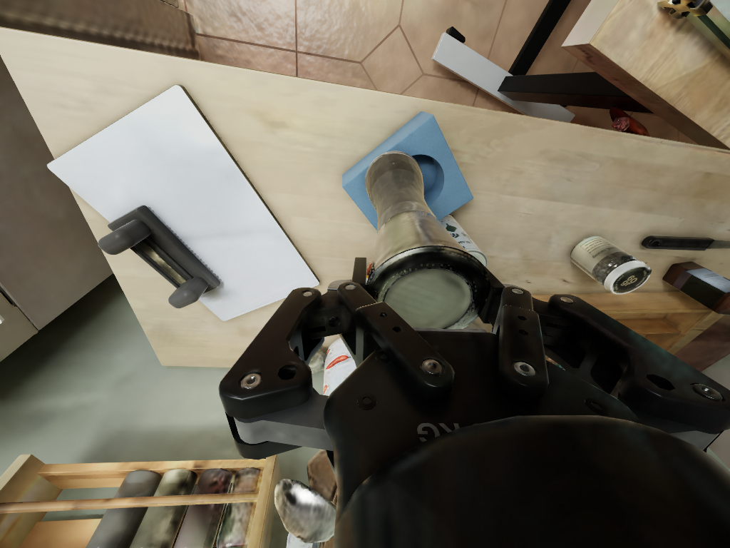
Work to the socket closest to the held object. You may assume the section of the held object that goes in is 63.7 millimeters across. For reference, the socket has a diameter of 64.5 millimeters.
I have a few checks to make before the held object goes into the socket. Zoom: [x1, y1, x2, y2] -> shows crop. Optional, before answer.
[210, 150, 440, 380]
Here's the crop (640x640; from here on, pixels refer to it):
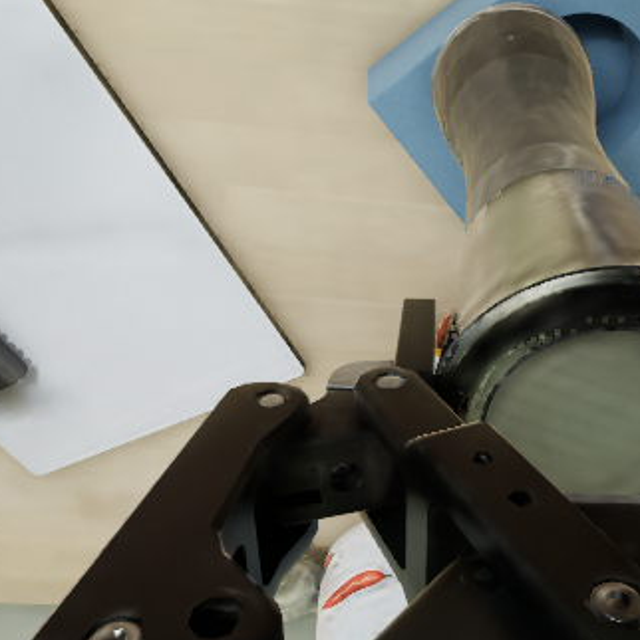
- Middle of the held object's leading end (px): [510, 89]
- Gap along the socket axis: 16 mm
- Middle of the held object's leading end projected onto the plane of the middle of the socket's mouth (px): [504, 78]
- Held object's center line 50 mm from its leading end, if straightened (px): [533, 133]

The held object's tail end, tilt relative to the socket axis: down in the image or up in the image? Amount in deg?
Down, 1 degree

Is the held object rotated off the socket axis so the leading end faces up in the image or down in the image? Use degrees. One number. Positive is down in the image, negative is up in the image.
-1

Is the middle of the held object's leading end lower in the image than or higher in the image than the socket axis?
Higher

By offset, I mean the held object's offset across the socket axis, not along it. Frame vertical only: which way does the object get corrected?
Toward the bottom
